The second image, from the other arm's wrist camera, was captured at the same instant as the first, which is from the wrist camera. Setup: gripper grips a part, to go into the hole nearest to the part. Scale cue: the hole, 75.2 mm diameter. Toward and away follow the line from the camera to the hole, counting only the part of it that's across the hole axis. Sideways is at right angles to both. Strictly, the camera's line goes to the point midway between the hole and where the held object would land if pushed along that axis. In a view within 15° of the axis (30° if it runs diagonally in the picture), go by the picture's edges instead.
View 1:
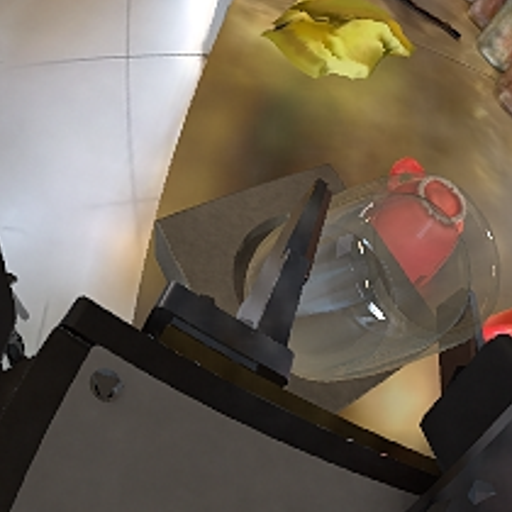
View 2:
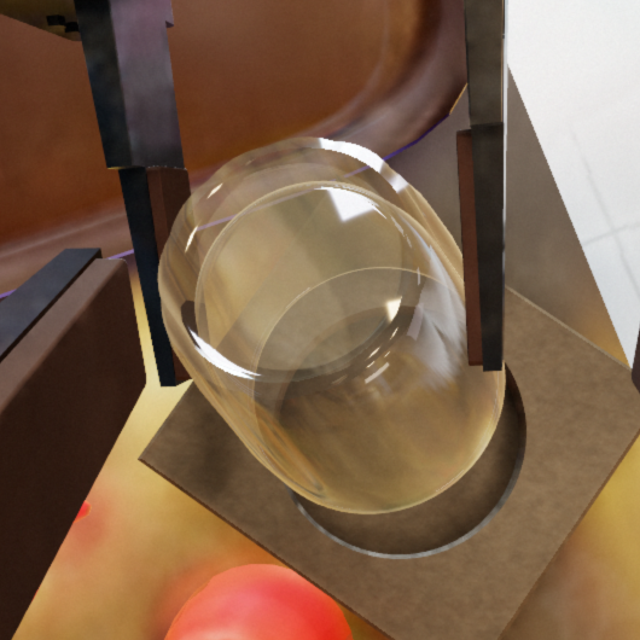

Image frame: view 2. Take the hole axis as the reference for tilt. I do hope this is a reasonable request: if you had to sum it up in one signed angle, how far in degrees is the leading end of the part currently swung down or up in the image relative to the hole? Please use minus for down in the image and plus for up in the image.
-9.9°
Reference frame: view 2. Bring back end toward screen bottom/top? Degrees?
Toward screen bottom, 9.9°
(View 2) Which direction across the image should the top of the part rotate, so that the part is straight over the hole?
Right
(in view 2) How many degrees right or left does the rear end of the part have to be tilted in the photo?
10.8° right.
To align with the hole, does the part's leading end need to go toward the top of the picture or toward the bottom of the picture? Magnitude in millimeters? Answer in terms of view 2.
Down, 12 mm
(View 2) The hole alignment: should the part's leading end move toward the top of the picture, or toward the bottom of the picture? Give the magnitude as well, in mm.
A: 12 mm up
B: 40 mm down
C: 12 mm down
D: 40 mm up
C
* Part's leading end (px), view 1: (324, 297)
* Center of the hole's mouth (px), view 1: (310, 279)
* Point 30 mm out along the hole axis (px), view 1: (331, 249)
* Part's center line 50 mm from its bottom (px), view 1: (386, 274)
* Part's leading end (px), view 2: (372, 383)
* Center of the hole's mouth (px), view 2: (398, 430)
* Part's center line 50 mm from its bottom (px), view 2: (327, 319)
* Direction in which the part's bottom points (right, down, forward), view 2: [0.22, 0.25, 0.94]
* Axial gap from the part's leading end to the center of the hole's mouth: 13 mm
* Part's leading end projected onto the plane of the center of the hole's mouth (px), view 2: (372, 388)
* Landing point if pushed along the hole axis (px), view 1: (315, 307)
